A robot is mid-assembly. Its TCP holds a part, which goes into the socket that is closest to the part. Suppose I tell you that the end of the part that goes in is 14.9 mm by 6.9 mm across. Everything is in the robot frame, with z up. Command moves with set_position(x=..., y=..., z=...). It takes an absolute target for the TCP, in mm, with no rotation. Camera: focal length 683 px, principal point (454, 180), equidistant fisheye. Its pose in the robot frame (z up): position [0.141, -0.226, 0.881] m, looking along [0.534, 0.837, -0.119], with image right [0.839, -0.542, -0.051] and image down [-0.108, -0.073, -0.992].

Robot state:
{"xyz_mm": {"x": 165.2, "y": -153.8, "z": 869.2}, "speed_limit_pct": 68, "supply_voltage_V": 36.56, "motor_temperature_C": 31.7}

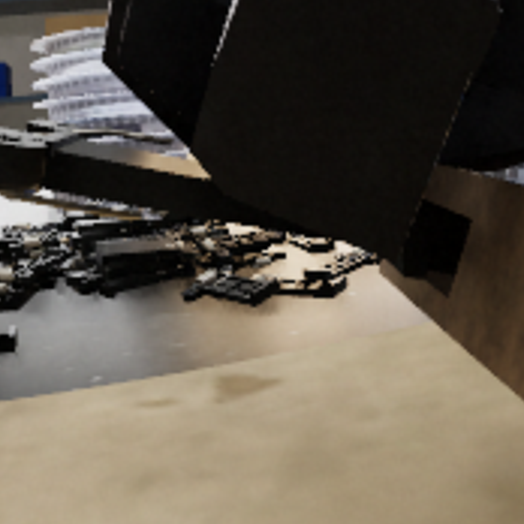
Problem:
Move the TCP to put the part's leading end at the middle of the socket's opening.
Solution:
set_position(x=167.6, y=-154.5, z=868.0)

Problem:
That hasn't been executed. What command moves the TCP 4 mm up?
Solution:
set_position(x=165.2, y=-153.8, z=873.2)

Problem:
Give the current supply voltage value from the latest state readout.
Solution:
36.56 V
